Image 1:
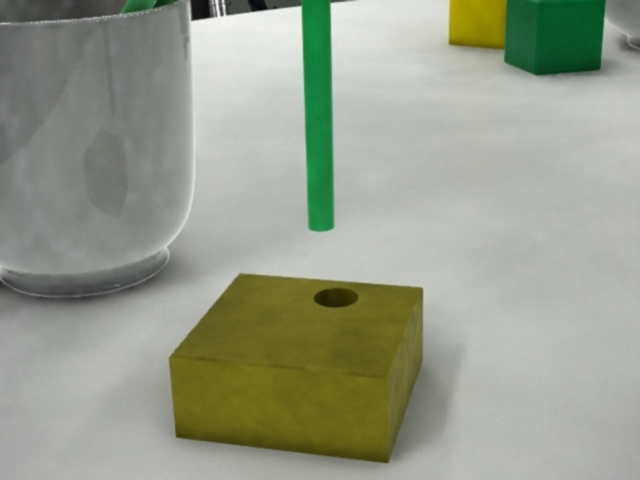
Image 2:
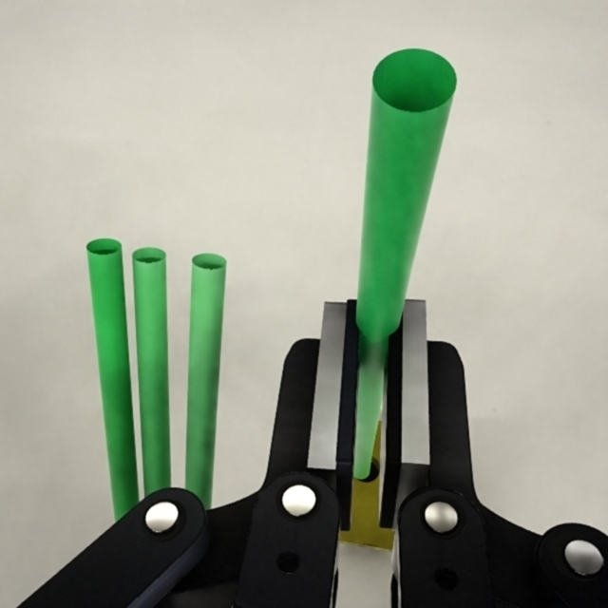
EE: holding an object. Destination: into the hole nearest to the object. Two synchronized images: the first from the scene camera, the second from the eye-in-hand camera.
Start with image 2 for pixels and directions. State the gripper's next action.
Move the object 2.8 mm to the right and 3.9 mm toward the top of the picture. Then slide it straight in.
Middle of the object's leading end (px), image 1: (321, 226)
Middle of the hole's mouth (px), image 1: (336, 297)
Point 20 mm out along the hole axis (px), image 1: (334, 231)
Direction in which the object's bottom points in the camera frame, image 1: [0.03, 0.93, 0.37]
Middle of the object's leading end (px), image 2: (360, 470)
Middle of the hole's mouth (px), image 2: (365, 468)
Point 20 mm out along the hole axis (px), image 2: (366, 461)
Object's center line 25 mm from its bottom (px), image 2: (361, 461)
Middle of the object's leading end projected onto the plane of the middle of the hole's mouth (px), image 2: (360, 476)
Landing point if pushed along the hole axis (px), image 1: (323, 293)
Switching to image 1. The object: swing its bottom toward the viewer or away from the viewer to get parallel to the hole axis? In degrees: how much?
1° toward
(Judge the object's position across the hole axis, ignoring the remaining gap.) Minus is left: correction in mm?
3.6 mm
